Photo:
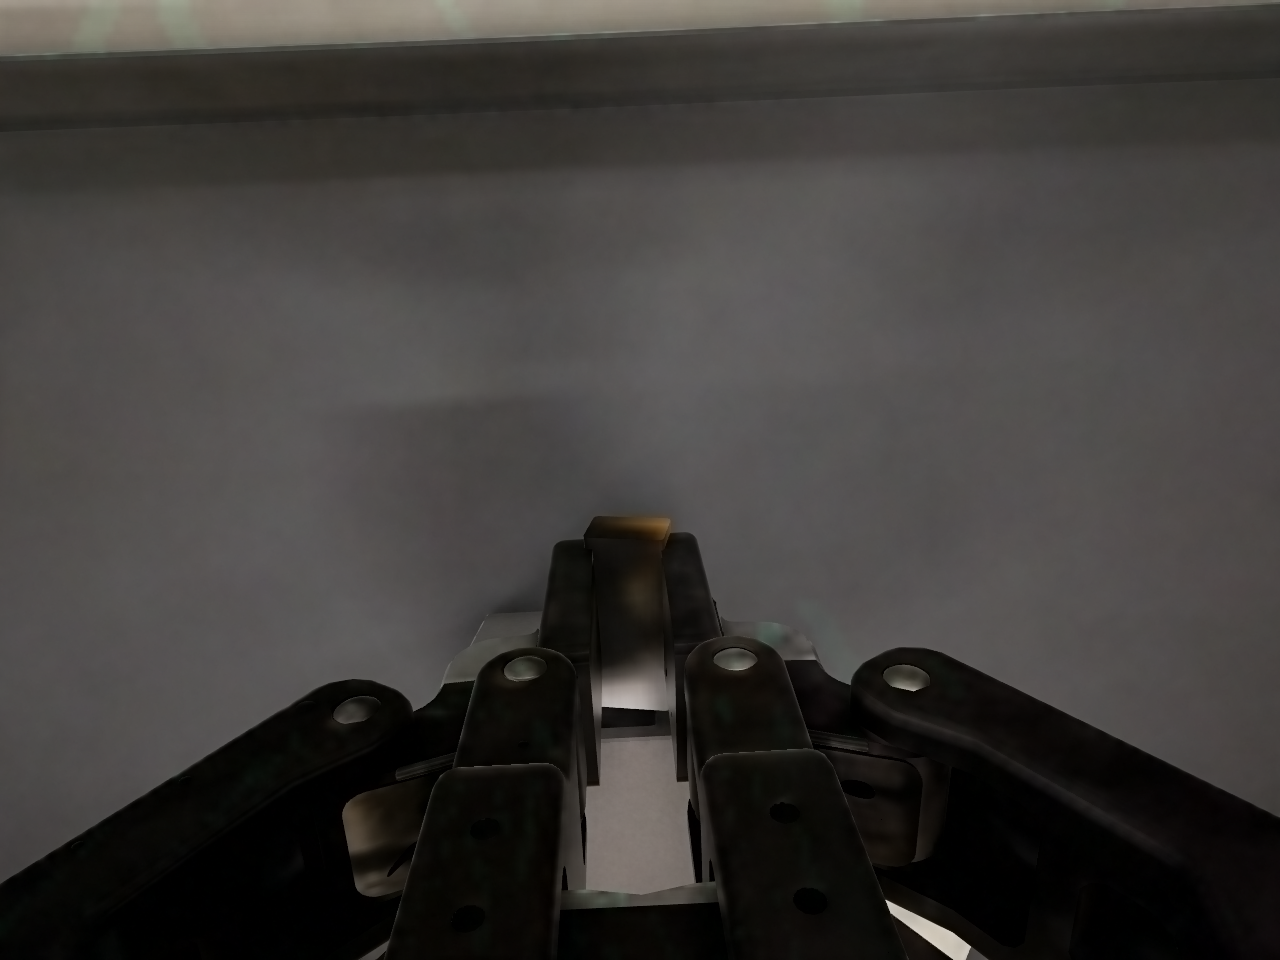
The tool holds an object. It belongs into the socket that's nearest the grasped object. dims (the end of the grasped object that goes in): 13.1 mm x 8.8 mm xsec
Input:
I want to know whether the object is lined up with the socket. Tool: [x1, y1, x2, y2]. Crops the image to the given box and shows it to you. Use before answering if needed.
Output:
[440, 460, 770, 790]
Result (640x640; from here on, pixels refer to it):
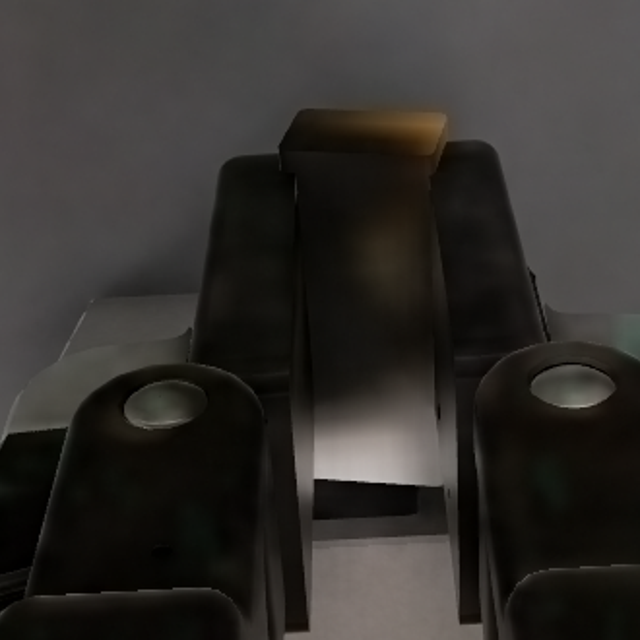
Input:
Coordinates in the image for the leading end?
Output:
(380, 453)
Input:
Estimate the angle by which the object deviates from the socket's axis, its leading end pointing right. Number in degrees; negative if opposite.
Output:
0
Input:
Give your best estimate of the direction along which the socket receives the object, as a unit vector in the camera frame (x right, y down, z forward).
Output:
[0.05, 0.99, 0.16]
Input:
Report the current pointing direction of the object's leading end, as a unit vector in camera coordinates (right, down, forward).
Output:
[0.04, 0.94, 0.35]
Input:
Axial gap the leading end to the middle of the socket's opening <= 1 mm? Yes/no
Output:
No
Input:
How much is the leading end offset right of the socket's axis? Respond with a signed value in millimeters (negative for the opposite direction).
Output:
4
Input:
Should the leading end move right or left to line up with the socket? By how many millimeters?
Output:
Left, 4 mm
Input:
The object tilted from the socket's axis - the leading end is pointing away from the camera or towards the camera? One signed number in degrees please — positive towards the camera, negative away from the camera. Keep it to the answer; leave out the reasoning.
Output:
-11
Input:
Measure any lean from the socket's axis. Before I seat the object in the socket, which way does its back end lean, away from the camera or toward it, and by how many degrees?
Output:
Toward the camera, by 11 degrees.
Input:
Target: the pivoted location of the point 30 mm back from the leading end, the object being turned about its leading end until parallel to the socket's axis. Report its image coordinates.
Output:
(363, 129)
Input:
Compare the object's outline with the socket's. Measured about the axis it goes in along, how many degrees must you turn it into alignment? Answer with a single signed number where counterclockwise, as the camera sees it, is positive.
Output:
+10 degrees
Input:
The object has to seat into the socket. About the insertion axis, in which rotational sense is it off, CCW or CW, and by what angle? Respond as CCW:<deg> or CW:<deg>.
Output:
CW:10
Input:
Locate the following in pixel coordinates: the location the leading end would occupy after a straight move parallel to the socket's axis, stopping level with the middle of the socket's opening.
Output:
(383, 502)
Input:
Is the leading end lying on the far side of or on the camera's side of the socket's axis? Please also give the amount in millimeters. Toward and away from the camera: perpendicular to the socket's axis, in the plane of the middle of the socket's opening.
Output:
Camera's side, 3 mm
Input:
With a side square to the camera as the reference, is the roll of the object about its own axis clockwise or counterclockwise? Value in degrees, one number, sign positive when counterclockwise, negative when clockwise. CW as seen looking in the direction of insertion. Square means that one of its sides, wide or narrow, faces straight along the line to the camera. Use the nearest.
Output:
-11
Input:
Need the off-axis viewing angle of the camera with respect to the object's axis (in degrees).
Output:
56°
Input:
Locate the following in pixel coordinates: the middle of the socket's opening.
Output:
(337, 492)
